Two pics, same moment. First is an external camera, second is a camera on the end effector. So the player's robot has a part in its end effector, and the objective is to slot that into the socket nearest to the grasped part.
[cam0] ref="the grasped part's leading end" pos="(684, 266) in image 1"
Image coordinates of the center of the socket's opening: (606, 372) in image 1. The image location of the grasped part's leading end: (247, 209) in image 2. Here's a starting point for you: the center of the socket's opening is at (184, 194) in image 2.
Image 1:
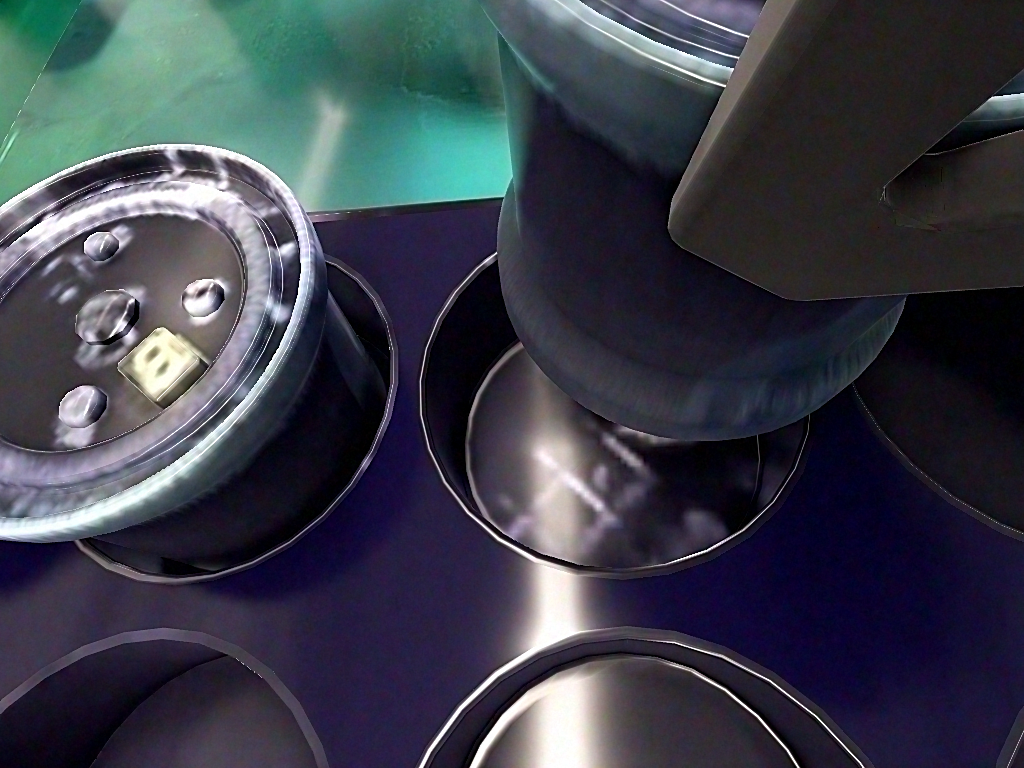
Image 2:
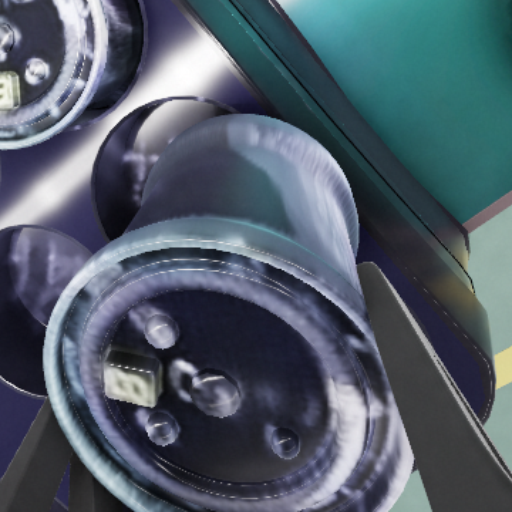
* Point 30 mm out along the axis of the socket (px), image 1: (609, 278)
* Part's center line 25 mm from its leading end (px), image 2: (239, 253)
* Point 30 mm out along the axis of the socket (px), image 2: (163, 233)
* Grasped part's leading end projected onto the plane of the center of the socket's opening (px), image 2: (248, 200)
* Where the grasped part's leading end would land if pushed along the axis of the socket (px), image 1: (680, 289)
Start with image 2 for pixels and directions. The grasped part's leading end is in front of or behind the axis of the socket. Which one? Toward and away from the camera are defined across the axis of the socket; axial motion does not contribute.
In front
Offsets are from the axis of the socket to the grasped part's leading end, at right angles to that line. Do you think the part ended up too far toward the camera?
Yes
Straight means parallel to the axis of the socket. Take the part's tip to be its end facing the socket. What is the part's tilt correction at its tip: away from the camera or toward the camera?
The tip needs 6.3° away from the camera.
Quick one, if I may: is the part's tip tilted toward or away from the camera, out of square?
Toward
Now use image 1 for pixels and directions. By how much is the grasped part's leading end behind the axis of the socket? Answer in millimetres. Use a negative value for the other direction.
20.7
